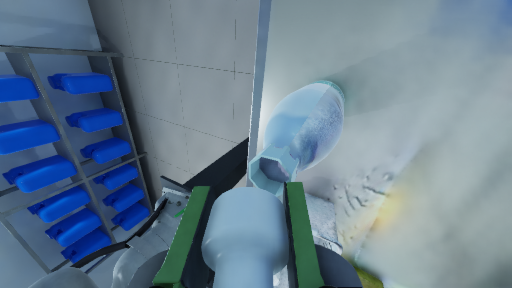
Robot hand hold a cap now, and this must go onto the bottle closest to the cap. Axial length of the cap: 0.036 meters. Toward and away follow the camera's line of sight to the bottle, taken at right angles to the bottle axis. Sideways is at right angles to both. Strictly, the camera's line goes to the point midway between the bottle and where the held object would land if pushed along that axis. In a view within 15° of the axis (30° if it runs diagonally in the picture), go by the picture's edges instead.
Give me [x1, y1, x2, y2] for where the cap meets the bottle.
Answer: [150, 88, 350, 288]
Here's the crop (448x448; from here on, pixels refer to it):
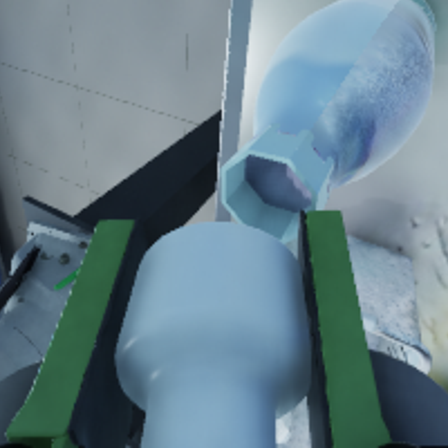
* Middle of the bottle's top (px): (265, 198)
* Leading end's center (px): (221, 279)
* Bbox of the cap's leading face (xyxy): [140, 217, 302, 331]
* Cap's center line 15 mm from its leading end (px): (216, 349)
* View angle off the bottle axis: 41°
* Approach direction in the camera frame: [0.44, -0.38, 0.82]
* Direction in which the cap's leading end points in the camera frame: [0.02, -0.46, 0.89]
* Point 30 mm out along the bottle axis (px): (210, 278)
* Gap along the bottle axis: 26.7 mm
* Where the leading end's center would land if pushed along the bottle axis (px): (267, 210)
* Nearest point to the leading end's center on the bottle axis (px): (217, 266)
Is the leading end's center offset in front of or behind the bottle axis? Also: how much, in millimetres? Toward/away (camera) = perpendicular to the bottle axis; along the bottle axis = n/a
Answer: 2.8 mm behind
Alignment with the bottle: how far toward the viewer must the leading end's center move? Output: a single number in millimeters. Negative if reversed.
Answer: +2.8
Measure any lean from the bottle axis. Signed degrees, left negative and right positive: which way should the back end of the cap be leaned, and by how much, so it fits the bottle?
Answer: -23°
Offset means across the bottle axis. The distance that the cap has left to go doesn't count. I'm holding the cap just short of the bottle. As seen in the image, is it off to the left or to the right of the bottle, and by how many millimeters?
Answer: To the right, 2.1 mm
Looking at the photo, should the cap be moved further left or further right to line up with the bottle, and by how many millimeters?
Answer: Further left, 2.1 mm
